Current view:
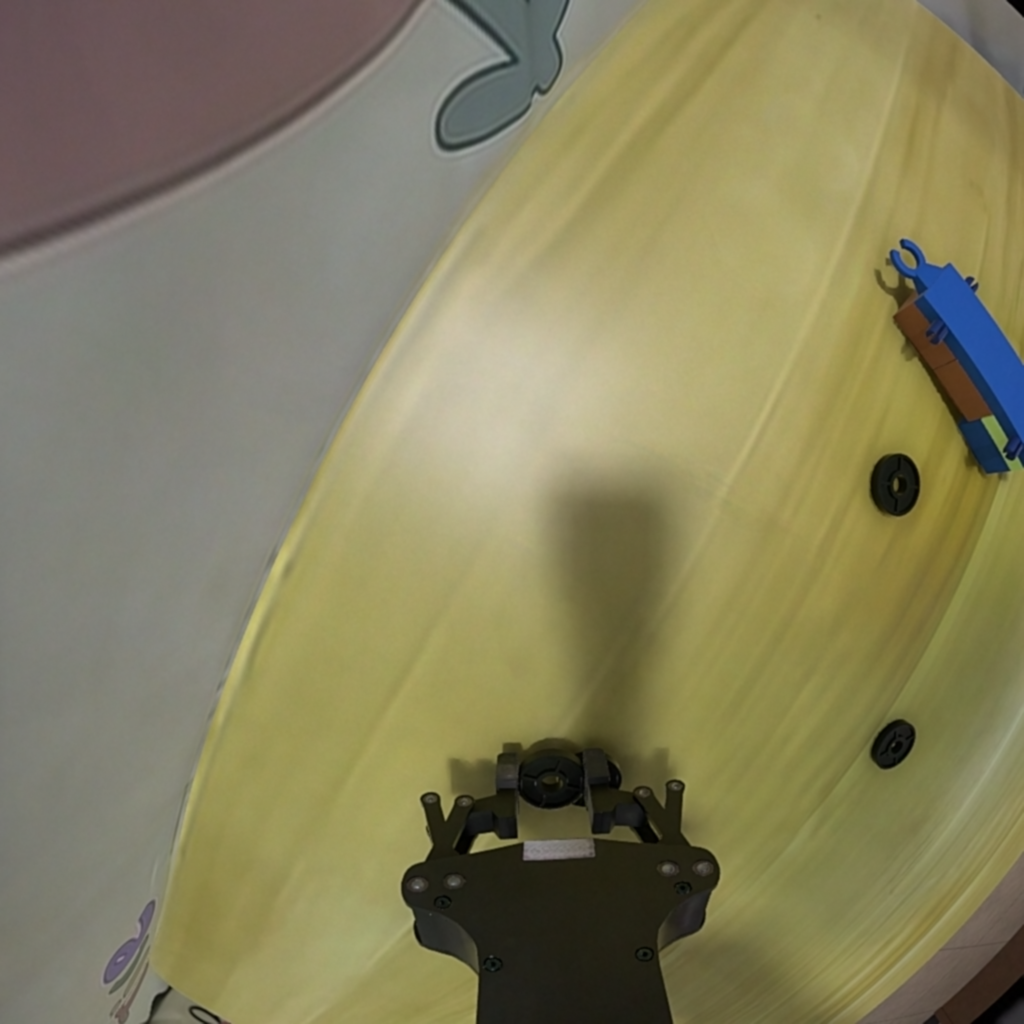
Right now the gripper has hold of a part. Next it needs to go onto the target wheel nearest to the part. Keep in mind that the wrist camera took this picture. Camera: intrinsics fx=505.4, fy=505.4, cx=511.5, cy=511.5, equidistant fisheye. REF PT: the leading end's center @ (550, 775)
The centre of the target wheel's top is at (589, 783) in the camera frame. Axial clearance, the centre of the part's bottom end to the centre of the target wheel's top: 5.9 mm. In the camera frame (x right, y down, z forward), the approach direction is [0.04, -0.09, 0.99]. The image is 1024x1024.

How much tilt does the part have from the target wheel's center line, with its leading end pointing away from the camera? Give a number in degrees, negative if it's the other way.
0
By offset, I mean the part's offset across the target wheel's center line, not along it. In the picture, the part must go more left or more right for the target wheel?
More right
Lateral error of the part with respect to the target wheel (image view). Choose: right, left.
Left
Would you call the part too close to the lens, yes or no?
Yes
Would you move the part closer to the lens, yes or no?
No
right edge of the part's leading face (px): (584, 771)
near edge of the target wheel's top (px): (587, 757)
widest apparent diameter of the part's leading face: 68 px
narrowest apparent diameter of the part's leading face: 53 px
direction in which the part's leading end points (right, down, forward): [0.02, -0.09, 1.00]
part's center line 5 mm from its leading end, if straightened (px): (551, 782)
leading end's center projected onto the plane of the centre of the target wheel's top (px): (550, 767)
